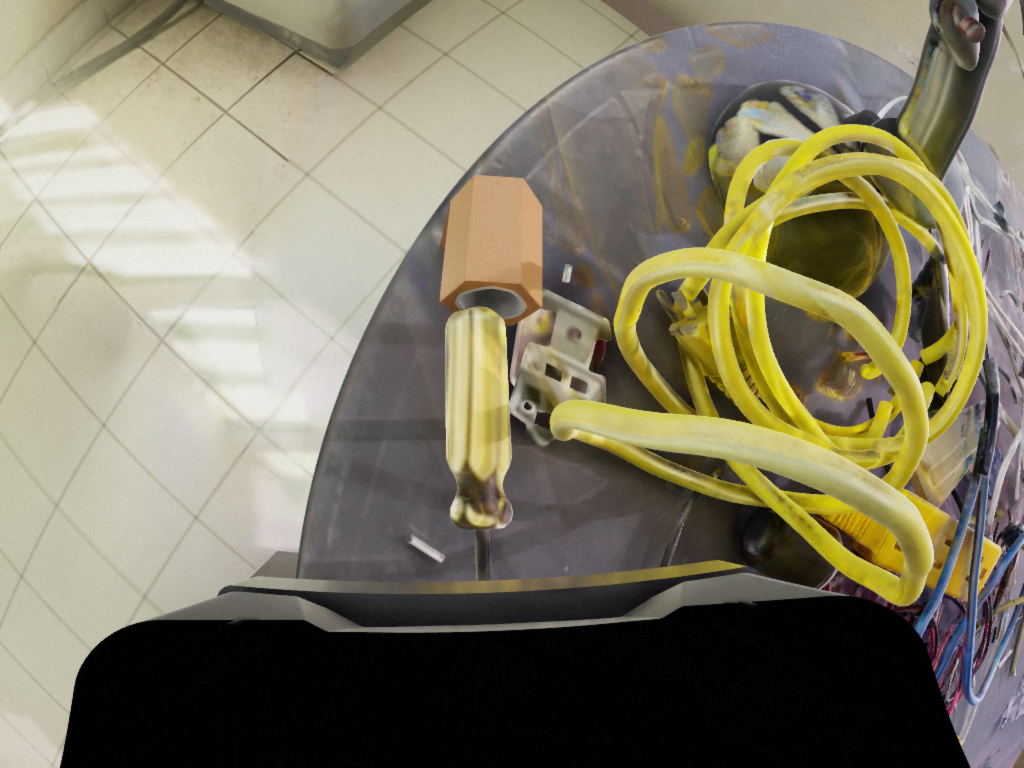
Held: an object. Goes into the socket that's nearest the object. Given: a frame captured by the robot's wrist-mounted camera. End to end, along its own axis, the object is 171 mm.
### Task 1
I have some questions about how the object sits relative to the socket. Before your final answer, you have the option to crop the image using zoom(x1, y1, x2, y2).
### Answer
zoom(320, 290, 590, 560)
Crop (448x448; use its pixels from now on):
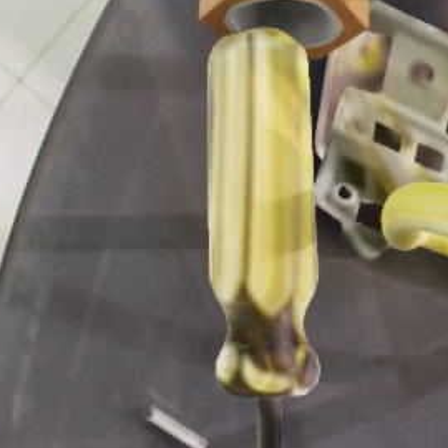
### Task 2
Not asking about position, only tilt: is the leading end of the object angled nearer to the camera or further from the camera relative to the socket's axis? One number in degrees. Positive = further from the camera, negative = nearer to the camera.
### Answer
-1
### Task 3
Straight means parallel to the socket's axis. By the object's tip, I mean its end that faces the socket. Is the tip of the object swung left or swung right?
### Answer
It's swung left.
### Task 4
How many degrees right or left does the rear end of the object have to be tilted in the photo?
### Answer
4° left.
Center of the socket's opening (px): [283, 24]
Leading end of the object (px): [257, 37]
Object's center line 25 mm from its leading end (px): [260, 165]
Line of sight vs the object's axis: 63°
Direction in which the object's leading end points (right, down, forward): [-0.05, -0.95, 0.32]
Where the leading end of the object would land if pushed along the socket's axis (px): [258, 23]
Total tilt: 5°
